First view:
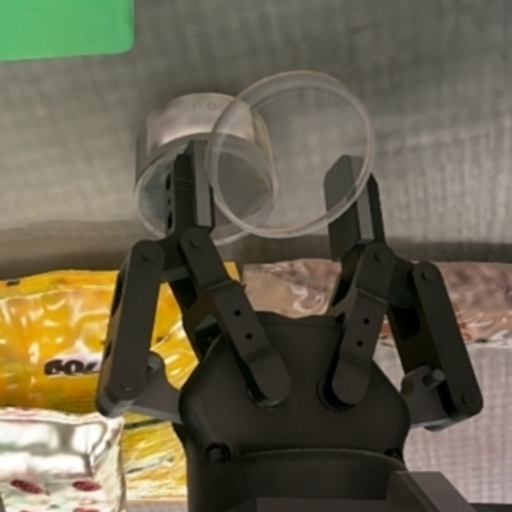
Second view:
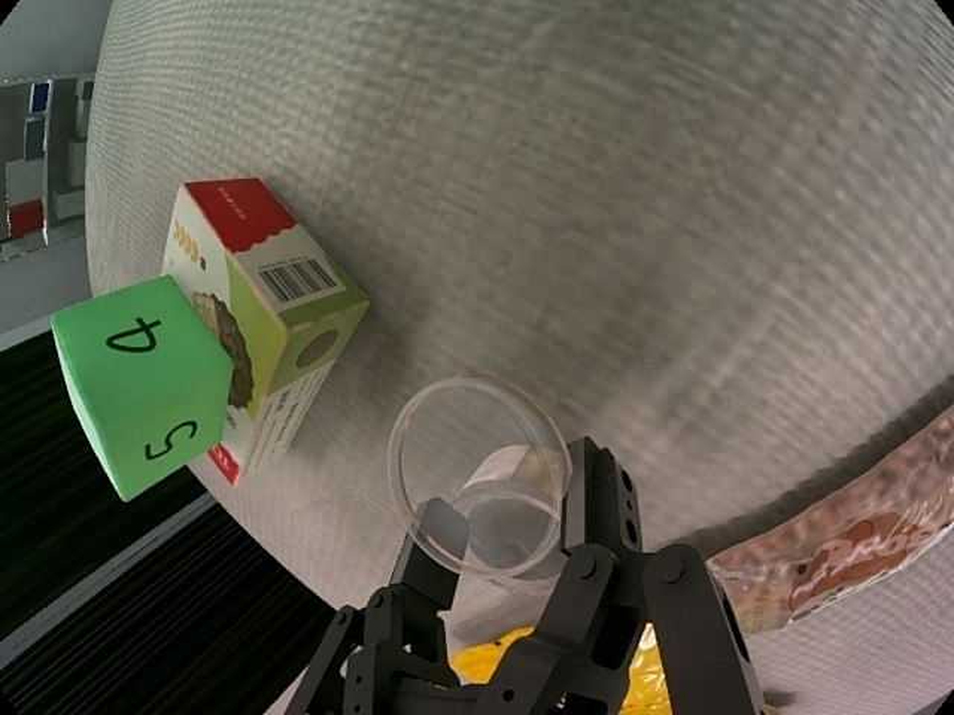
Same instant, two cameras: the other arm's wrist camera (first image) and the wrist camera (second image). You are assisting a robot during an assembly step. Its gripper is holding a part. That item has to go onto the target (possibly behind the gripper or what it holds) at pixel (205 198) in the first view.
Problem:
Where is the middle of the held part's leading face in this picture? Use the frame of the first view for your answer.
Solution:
(287, 154)
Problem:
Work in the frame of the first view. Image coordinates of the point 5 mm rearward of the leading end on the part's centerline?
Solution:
(291, 159)
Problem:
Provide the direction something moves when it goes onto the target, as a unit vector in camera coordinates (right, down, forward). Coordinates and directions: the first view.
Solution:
[0.01, -0.79, 0.62]
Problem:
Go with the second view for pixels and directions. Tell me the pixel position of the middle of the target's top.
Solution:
(509, 549)
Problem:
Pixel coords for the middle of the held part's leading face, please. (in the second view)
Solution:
(475, 478)
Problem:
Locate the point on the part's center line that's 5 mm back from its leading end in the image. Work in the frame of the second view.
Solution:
(466, 482)
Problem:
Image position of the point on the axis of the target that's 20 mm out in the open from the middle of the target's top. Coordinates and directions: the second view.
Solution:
(489, 587)
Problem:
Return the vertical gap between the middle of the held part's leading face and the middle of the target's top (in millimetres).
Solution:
12.1 mm
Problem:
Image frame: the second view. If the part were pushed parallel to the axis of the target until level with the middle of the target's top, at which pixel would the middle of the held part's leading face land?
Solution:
(491, 456)
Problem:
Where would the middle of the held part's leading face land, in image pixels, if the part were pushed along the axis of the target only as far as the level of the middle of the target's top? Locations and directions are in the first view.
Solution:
(283, 133)
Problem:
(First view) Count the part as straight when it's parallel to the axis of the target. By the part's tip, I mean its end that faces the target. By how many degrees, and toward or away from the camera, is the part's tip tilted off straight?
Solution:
19 degrees, away from the camera.
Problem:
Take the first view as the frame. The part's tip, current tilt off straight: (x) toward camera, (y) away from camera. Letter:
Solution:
y
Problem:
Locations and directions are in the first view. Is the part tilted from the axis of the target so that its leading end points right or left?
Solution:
Left
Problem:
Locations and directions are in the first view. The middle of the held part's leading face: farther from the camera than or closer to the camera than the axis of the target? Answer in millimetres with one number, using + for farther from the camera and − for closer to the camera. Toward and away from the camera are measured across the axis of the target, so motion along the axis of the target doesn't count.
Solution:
-28.8
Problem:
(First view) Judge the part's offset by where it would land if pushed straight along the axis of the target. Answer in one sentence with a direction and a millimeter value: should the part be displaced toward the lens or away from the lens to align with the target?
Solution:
It should be displaced 28.8 mm away from the lens.
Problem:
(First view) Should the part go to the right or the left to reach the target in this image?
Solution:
The left
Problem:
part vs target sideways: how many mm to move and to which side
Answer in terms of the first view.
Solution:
33.1 mm, left
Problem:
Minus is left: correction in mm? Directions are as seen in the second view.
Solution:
22.4 mm
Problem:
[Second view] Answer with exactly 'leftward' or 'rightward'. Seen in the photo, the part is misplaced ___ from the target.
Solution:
leftward
